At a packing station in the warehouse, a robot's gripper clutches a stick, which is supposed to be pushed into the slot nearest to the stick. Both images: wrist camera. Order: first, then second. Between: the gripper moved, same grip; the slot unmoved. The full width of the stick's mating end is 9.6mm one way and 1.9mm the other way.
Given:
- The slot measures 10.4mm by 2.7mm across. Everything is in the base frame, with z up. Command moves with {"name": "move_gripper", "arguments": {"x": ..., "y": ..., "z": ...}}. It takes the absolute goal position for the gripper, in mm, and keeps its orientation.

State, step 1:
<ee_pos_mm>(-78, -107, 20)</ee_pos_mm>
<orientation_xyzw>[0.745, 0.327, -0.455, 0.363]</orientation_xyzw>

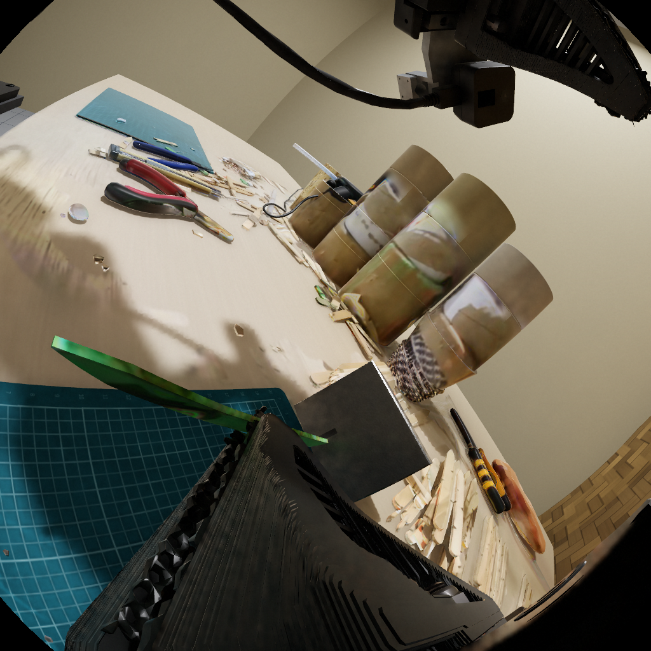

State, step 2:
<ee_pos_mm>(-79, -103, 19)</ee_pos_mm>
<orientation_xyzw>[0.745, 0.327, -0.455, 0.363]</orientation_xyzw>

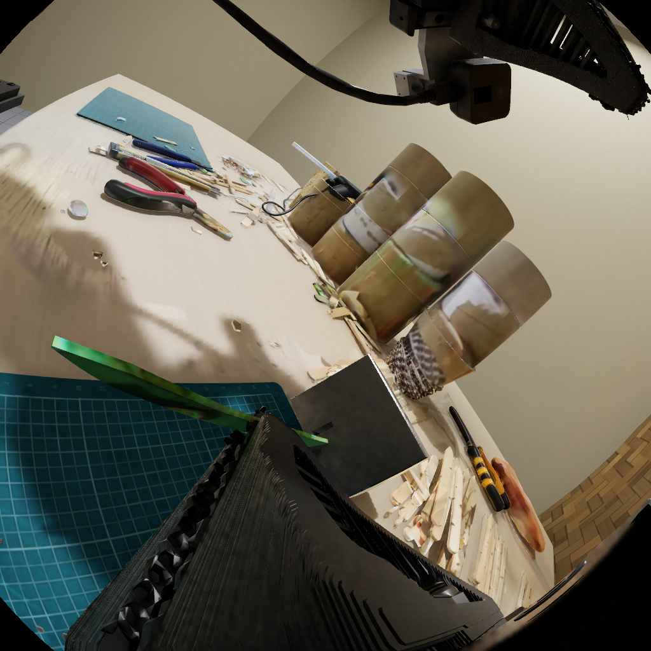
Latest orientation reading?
[0.745, 0.327, -0.455, 0.363]
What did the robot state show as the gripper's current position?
(-79, -103, 19)
